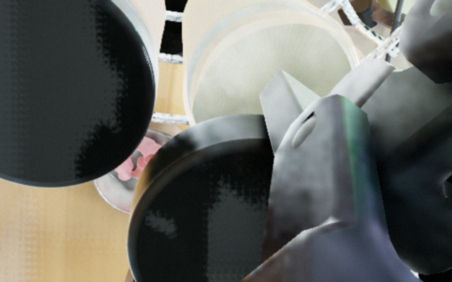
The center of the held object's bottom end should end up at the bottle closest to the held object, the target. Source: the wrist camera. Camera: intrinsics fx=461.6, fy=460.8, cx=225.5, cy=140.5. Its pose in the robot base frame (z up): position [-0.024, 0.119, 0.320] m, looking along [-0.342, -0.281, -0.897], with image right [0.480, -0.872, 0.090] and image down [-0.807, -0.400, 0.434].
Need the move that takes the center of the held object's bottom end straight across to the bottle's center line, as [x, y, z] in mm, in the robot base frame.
[20.6, -0.7, 0.0]

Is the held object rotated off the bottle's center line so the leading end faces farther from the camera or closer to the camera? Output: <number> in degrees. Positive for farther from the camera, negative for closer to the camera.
1

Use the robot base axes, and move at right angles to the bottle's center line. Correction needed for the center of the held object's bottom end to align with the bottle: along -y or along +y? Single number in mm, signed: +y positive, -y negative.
-1

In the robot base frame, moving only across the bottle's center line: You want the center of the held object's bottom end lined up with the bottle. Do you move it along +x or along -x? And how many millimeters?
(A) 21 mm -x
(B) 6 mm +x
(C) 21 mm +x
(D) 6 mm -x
C

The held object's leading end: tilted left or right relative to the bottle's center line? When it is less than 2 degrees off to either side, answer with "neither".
neither

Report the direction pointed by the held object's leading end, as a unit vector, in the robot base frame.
[-0.01, -0.01, -1.00]

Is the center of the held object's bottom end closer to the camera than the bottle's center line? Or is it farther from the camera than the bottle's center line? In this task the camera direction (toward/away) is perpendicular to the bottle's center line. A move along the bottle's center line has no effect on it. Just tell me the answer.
farther

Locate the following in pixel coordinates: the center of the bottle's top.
[275, 97]

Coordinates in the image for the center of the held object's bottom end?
[240, 212]

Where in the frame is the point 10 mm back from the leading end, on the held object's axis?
[246, 242]

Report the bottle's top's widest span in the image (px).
161 px

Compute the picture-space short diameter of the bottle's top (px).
145 px

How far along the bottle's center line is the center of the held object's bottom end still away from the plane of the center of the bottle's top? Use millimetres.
21 mm

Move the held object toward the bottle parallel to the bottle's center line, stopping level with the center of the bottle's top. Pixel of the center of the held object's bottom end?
[230, 165]
